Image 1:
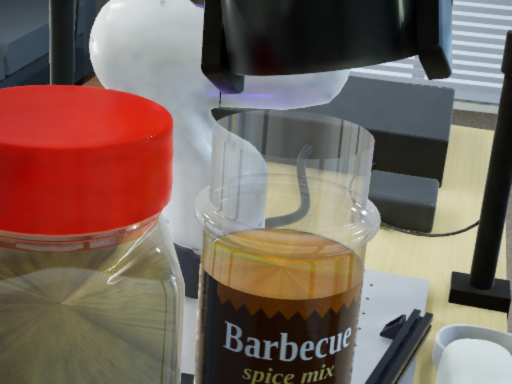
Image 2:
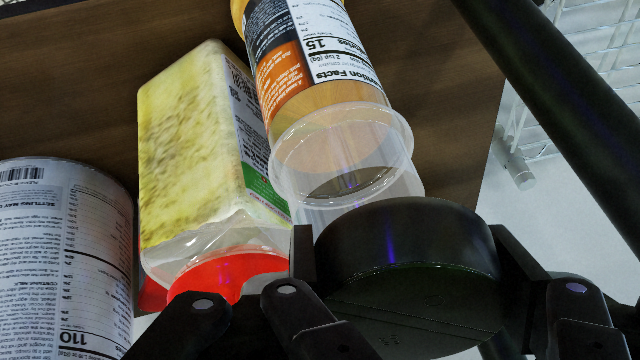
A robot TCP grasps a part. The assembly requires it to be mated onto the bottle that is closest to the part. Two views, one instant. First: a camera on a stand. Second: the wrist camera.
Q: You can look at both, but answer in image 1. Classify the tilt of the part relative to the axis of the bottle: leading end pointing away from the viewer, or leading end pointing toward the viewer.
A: Toward
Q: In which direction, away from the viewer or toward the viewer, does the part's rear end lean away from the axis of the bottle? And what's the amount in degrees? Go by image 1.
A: 6° away
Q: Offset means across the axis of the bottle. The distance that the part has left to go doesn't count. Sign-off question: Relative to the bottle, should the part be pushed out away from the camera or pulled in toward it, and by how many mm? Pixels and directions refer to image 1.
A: In toward the camera, 2.8 mm
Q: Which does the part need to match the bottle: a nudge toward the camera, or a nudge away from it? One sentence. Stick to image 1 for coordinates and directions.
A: It needs a nudge toward the camera.
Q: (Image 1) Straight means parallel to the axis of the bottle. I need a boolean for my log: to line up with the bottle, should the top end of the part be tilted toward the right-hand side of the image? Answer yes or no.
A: yes
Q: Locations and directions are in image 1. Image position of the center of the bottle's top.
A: (288, 201)
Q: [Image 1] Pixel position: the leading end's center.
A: (327, 59)
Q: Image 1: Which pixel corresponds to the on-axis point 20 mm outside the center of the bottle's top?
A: (294, 135)
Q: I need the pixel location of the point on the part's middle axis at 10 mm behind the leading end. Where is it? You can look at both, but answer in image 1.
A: (323, 22)
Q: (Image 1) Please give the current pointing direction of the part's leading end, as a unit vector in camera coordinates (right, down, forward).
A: [0.12, 0.96, 0.24]
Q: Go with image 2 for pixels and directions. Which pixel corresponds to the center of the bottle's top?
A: (344, 167)
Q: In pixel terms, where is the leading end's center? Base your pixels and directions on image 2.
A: (401, 254)
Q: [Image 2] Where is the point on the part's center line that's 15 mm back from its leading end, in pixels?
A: (407, 297)
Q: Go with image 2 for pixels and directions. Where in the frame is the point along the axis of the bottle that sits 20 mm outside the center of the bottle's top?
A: (359, 210)
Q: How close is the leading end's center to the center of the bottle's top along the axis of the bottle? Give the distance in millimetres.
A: 42.0 mm
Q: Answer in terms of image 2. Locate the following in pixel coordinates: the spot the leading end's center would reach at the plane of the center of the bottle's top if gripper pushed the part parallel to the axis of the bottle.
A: (362, 156)
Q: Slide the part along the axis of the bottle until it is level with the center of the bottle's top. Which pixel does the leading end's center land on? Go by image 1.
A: (313, 200)
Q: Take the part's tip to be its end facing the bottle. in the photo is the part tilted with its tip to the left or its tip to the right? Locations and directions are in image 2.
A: right
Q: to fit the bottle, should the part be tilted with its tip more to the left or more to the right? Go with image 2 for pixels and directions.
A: left
